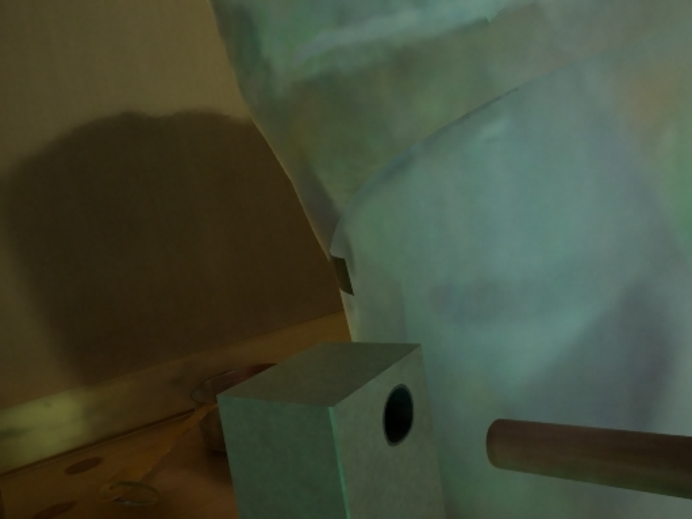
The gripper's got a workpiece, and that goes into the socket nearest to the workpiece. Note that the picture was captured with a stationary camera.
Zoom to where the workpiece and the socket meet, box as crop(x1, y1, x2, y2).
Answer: crop(260, 159, 620, 519)
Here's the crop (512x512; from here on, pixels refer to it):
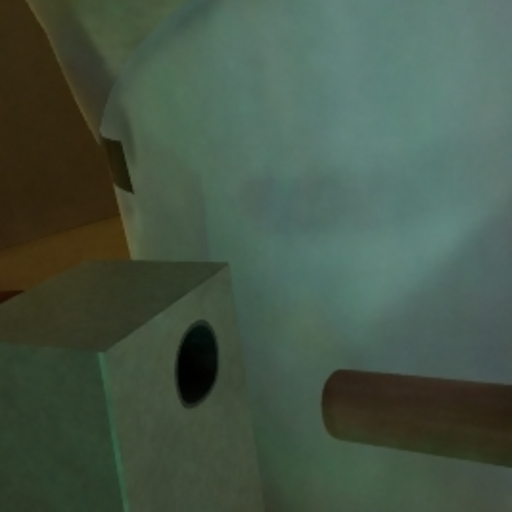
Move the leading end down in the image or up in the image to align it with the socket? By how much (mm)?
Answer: Up, 4 mm
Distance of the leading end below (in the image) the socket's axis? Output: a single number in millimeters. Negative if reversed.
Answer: 4
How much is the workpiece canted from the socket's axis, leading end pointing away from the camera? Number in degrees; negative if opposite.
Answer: -0.7
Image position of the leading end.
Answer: (326, 403)
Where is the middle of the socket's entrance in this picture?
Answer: (198, 365)
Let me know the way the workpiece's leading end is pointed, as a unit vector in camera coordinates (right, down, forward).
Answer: [-0.83, 0.08, 0.55]
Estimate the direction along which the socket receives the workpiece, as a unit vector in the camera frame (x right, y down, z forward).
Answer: [-0.83, 0.07, 0.56]
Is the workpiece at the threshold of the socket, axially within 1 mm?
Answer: No
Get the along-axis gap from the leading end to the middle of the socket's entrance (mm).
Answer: 24 mm
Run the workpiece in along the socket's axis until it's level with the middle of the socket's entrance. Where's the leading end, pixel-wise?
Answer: (195, 387)
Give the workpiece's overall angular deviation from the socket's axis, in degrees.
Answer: 1.0°
